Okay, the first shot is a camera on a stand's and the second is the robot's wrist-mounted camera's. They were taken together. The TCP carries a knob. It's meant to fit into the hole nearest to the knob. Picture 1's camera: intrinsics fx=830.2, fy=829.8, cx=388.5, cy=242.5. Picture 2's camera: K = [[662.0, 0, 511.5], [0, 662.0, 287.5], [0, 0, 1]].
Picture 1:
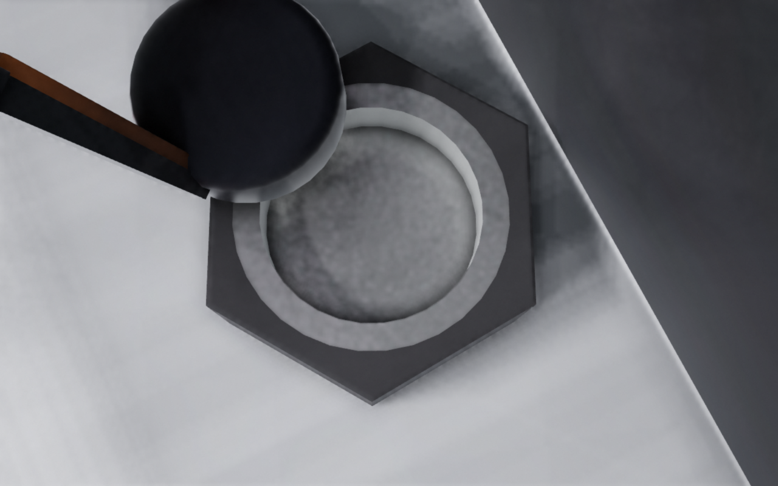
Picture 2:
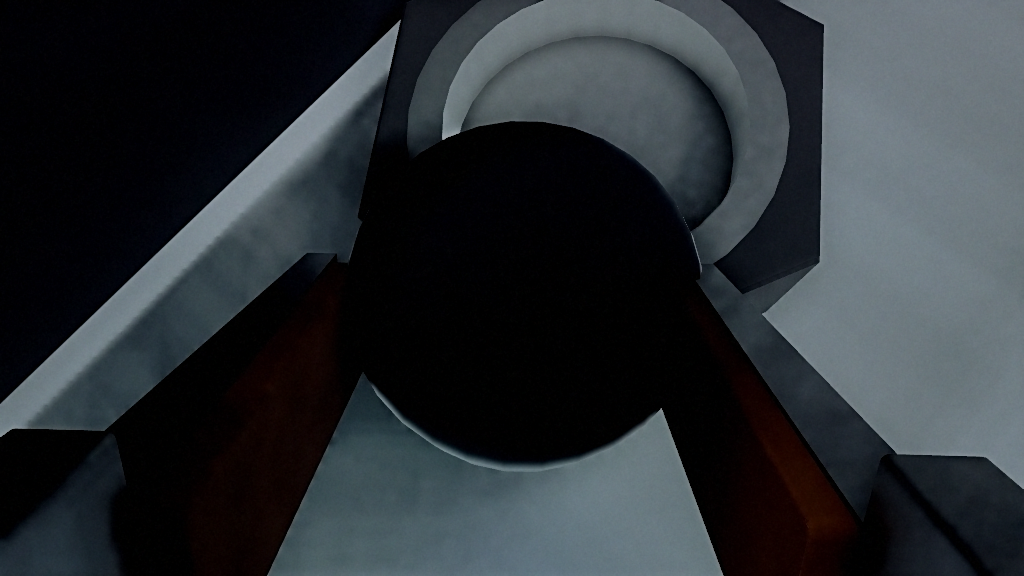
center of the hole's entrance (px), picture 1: (371, 212)
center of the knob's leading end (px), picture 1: (249, 107)
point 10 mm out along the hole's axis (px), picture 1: (371, 199)
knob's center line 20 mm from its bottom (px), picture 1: (231, 79)
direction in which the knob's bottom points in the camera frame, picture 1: [0.01, 0.12, 0.99]
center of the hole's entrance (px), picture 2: (592, 118)
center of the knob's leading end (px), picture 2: (522, 315)
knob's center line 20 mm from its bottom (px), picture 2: (525, 271)
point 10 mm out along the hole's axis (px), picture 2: (593, 83)
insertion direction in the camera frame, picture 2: [0.10, 0.28, 0.95]
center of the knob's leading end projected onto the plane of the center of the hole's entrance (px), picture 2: (524, 322)
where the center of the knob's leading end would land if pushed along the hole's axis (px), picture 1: (251, 114)
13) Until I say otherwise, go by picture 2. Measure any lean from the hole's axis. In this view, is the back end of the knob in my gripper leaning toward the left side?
No
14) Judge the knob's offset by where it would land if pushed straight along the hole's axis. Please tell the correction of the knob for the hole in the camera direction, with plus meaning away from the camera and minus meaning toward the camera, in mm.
+33 mm
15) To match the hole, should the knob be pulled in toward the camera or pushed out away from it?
Pushed out
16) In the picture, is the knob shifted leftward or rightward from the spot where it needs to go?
It's shifted leftward.
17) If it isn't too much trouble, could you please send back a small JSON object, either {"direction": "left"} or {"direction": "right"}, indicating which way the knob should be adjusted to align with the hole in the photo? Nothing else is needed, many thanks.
{"direction": "right"}
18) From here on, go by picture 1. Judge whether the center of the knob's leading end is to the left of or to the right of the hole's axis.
left
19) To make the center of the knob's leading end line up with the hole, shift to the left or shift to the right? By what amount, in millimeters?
right, 21 mm
